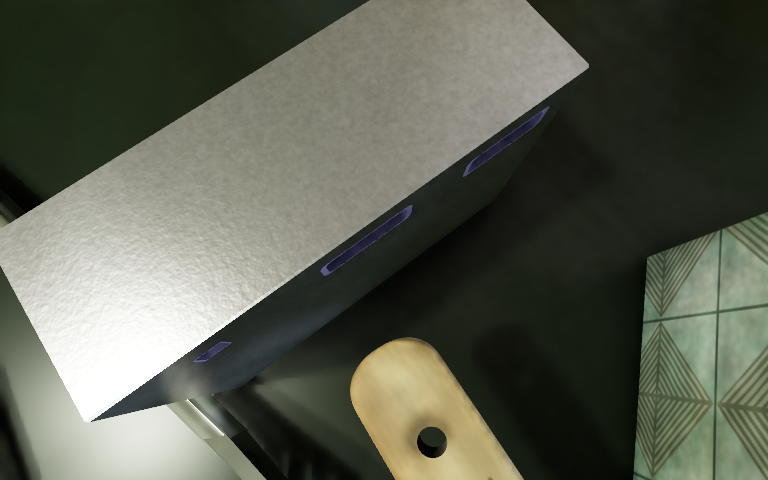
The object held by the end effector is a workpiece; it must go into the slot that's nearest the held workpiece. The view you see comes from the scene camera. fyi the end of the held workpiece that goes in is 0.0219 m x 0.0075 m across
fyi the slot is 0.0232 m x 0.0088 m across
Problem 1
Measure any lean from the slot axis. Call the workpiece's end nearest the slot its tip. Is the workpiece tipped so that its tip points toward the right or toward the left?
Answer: Its tip points toward the right.
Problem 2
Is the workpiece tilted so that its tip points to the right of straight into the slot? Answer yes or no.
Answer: yes
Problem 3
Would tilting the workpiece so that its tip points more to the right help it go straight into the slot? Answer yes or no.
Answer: no
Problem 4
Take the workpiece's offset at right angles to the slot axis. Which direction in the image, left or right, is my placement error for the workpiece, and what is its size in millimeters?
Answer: Left, 12.9 mm
